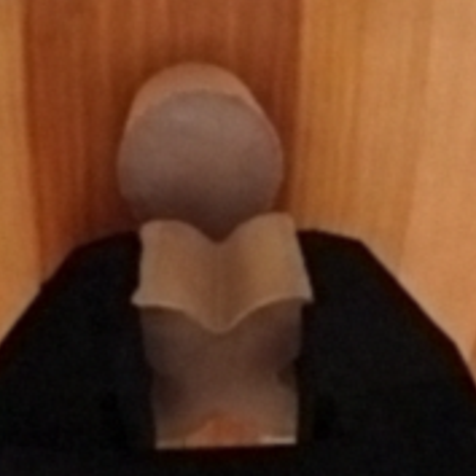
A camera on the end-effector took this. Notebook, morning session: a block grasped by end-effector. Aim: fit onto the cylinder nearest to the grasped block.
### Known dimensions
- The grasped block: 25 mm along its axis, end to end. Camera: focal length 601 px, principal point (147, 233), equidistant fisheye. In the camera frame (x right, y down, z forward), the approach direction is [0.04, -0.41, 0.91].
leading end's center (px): (219, 281)
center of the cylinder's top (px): (200, 170)
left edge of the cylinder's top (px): (118, 182)
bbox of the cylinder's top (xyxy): [117, 88, 283, 245]
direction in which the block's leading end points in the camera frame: [0.09, -0.44, 0.89]
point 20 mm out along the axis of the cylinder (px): (206, 214)
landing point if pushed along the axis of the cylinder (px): (215, 254)

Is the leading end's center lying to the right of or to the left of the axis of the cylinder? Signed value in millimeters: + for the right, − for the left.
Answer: 0.5

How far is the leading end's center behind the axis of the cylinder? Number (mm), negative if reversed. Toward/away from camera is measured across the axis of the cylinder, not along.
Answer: 16.5

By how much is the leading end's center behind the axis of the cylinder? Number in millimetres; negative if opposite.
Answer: 16.5

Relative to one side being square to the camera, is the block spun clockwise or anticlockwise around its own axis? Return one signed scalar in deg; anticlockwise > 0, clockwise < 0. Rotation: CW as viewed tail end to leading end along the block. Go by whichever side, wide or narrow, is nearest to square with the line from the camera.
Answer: 2
